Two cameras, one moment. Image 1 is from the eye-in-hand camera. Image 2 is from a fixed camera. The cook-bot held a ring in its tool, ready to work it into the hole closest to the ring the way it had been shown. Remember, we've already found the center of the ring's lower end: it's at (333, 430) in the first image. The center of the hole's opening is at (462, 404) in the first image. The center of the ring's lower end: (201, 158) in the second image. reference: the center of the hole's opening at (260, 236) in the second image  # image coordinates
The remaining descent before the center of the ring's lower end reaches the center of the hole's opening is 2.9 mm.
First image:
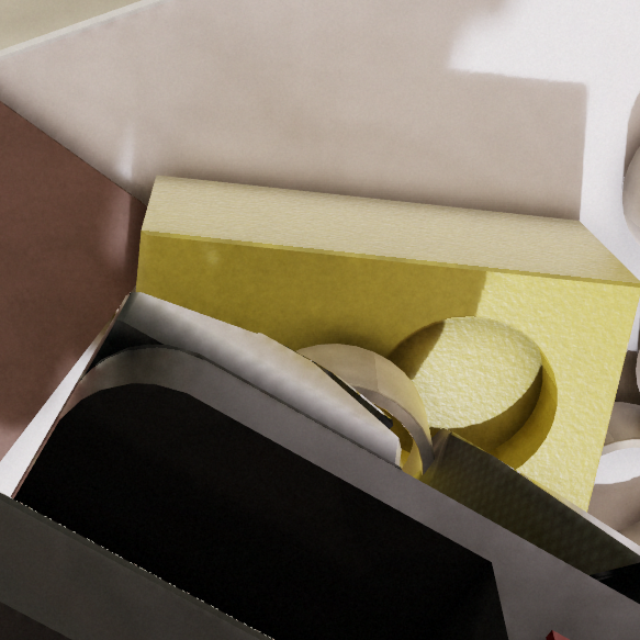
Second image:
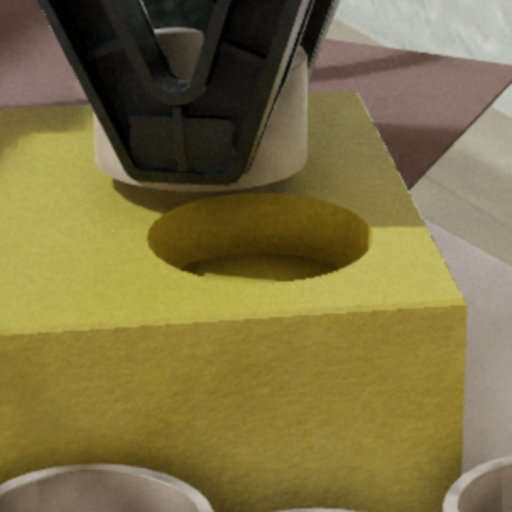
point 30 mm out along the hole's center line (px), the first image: (512, 520)
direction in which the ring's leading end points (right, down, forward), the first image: [0.08, -0.31, 0.95]
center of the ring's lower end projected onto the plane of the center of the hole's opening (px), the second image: (201, 181)
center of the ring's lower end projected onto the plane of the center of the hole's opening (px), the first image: (331, 420)
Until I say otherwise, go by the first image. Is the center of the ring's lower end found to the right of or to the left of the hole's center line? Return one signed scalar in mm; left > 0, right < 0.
18.0
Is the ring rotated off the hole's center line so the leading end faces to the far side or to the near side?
far side
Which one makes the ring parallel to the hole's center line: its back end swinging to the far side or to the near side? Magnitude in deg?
far side, 2 degrees
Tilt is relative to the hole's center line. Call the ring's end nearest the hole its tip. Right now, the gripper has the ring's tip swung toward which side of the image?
Right
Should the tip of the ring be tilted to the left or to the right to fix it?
The tip should be tilted to the left.
